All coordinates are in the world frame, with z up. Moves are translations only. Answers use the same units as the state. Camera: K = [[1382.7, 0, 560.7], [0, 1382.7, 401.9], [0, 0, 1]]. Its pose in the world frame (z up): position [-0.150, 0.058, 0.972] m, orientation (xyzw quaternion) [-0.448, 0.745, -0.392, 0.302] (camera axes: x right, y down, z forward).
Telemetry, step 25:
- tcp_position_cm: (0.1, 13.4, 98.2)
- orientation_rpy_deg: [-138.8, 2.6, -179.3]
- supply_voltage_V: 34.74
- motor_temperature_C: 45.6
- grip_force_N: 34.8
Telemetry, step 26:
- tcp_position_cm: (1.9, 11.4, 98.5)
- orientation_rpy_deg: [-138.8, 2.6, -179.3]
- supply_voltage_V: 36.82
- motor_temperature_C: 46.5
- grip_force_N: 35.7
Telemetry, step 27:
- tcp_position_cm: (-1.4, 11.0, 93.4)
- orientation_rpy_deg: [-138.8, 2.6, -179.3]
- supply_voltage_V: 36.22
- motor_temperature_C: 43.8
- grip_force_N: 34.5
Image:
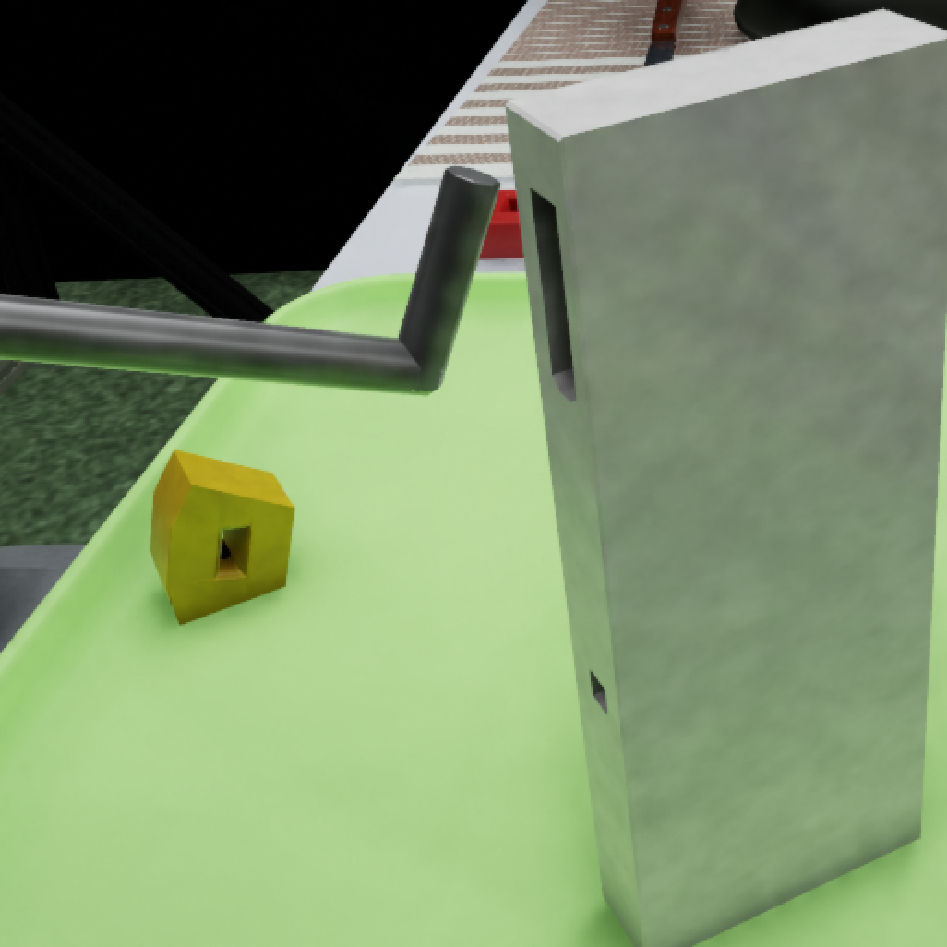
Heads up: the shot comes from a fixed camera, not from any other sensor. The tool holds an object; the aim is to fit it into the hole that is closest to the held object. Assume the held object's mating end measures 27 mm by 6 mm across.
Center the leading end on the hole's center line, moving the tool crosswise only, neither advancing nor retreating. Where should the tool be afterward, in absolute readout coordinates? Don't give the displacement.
(-0.5, 11.0, 92.5)
